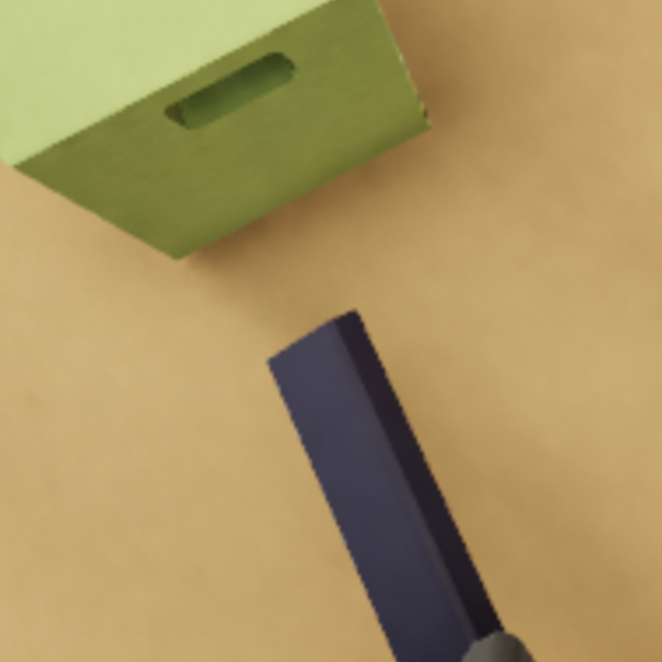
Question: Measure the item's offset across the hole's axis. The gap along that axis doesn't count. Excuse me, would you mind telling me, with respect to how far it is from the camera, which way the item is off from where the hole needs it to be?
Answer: Too near the camera
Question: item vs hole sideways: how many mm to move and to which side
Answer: 3.5 mm, right
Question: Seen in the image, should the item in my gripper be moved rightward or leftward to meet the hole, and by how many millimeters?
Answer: Rightward, 3.5 mm
